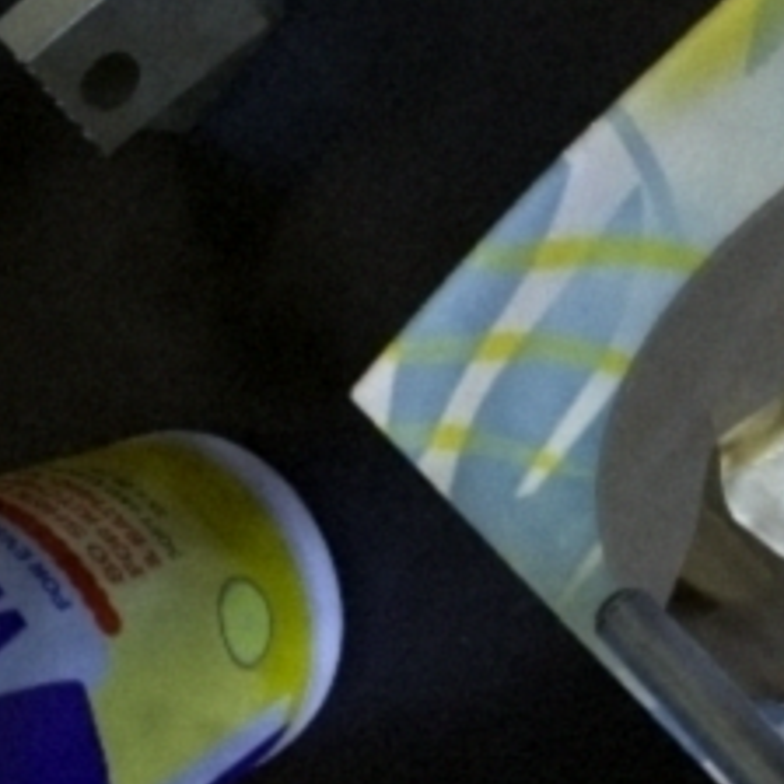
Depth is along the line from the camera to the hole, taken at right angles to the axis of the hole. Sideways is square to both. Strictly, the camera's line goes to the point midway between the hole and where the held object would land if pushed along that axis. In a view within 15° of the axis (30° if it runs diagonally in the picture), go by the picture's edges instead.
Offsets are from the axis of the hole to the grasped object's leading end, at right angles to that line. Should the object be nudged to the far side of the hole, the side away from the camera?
No
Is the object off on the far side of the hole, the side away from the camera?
Yes
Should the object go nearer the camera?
Yes
